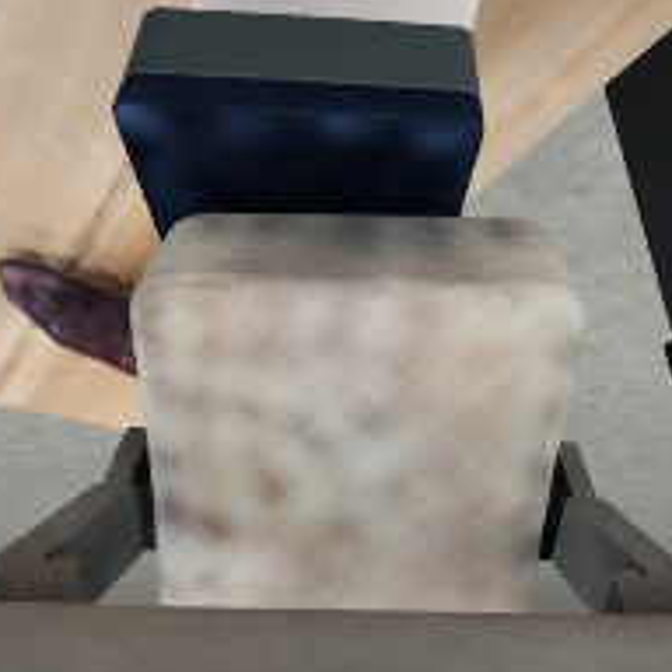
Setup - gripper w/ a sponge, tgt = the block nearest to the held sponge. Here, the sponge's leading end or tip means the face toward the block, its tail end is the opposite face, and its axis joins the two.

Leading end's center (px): (352, 452)
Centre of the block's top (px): (313, 311)
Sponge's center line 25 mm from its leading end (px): (349, 548)
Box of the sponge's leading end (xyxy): [173, 210, 553, 628]
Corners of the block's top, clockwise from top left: (106, 105), (489, 118), (423, 421), (214, 418)
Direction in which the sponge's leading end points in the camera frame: [-0.04, -0.43, 0.90]
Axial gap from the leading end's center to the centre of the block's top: 30 mm
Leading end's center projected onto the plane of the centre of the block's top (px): (355, 333)

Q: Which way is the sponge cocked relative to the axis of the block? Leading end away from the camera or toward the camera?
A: Away

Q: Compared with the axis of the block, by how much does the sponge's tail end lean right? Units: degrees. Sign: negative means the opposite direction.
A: -1

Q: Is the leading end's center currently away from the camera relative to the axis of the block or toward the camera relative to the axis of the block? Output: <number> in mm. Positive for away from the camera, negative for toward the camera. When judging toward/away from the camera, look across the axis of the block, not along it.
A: 10

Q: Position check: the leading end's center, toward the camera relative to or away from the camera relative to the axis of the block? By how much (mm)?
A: Away, 10 mm
